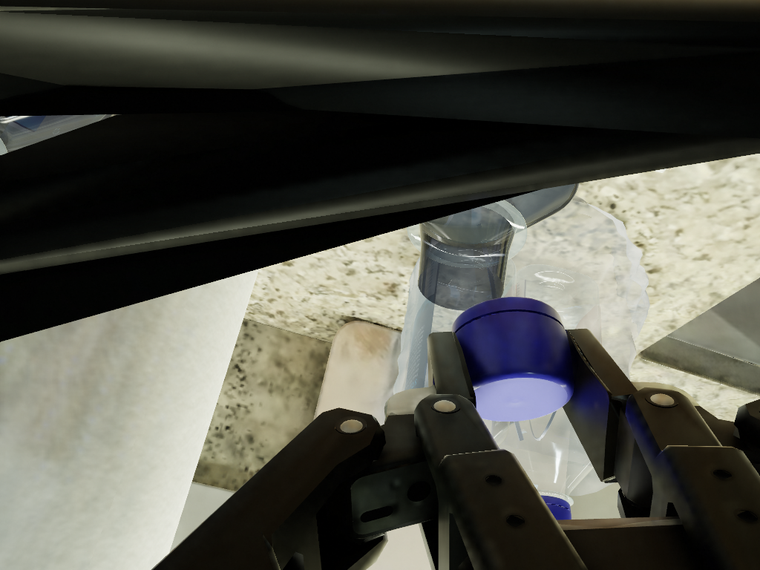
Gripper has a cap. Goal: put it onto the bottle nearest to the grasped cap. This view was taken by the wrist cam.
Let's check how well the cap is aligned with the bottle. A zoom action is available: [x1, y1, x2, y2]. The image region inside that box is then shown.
[370, 140, 680, 450]
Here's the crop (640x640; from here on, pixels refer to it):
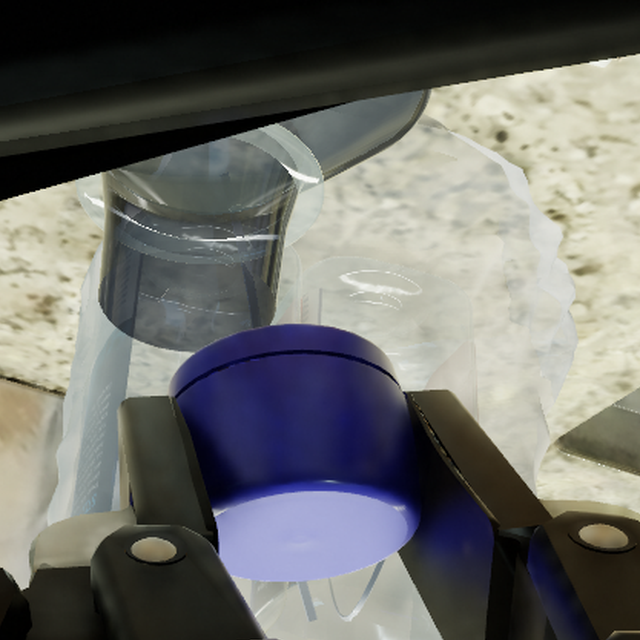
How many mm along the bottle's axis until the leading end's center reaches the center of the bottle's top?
5 mm
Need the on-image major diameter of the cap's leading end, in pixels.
229 px
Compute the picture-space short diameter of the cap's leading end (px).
117 px
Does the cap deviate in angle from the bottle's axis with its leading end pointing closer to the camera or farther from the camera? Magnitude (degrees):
Farther, 2 degrees
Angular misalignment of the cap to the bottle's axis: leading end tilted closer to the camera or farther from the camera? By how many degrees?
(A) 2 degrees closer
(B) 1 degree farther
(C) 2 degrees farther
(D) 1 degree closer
C
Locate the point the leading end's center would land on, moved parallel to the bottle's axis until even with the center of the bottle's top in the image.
(280, 352)
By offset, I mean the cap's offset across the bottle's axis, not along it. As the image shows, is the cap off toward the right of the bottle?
Yes
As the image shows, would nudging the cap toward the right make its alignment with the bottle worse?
Yes
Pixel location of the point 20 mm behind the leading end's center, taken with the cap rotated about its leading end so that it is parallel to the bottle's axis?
(271, 526)
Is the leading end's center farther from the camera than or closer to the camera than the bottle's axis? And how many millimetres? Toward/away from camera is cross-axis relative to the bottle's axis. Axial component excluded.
Farther, 9 mm
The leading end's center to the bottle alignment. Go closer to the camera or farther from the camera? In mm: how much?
Closer, 9 mm
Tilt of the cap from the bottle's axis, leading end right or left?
Left
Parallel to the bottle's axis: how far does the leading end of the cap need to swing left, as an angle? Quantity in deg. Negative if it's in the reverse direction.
-9
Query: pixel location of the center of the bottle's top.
(186, 305)
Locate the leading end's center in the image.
(278, 384)
